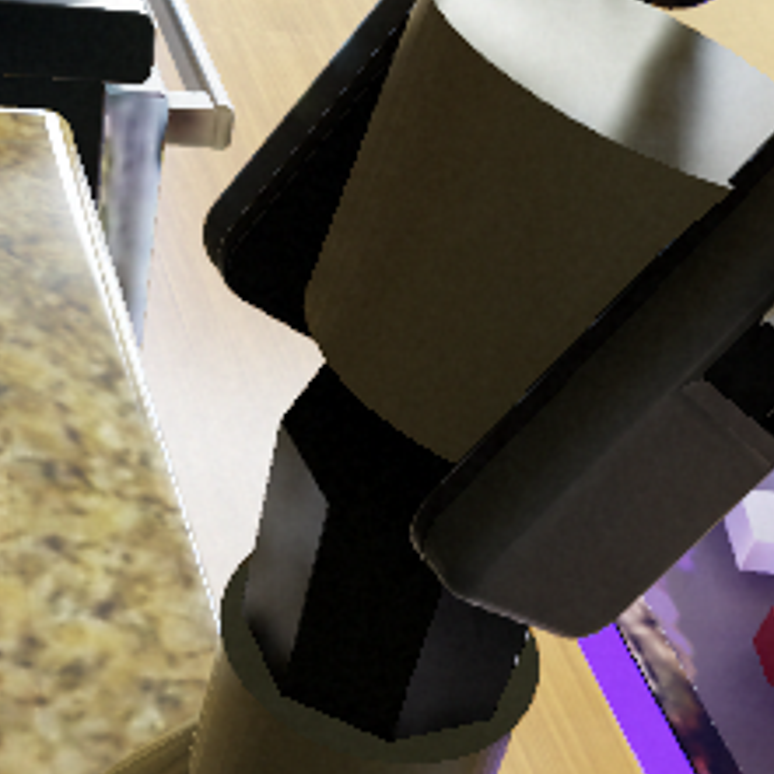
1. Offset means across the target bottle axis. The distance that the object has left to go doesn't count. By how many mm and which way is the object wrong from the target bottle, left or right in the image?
2.0 mm right

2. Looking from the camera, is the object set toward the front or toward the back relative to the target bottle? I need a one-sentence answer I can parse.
It is set toward the back.

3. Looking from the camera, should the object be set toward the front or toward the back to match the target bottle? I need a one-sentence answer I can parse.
It should be set toward the front.

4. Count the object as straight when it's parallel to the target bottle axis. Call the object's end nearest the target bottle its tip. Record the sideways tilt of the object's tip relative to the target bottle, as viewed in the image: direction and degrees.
Left, 7.5°

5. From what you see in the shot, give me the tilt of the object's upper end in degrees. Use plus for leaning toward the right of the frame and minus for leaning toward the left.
7.5°

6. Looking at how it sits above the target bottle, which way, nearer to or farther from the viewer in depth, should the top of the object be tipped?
Toward the viewer
